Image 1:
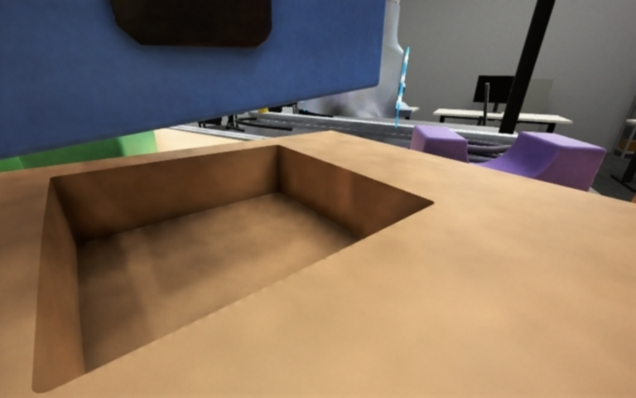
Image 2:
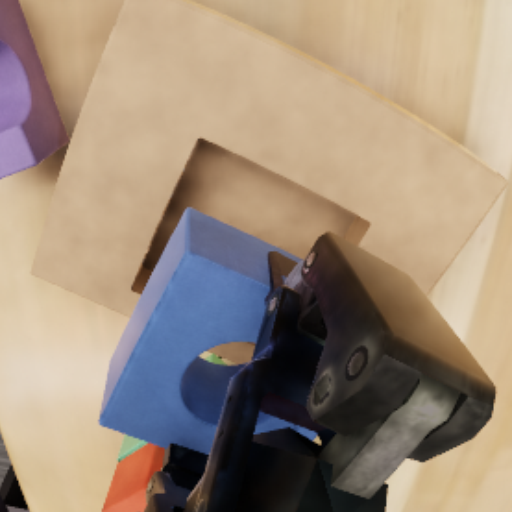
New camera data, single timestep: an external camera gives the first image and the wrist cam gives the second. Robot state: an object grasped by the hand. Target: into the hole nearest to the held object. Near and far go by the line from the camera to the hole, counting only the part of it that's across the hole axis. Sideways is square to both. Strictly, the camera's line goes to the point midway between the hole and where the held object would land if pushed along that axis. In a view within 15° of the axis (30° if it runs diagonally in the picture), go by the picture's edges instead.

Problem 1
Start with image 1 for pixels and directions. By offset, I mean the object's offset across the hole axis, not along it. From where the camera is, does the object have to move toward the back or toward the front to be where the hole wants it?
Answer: front
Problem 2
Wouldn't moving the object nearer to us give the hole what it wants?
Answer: Yes
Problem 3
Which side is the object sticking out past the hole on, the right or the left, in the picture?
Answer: left
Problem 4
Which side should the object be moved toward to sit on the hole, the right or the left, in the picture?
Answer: right
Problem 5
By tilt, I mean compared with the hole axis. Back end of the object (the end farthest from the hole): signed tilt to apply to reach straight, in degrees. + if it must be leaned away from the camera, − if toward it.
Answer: 6°
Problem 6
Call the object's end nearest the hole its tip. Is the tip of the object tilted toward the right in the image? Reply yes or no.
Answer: yes
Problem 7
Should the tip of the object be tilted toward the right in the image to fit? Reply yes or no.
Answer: no
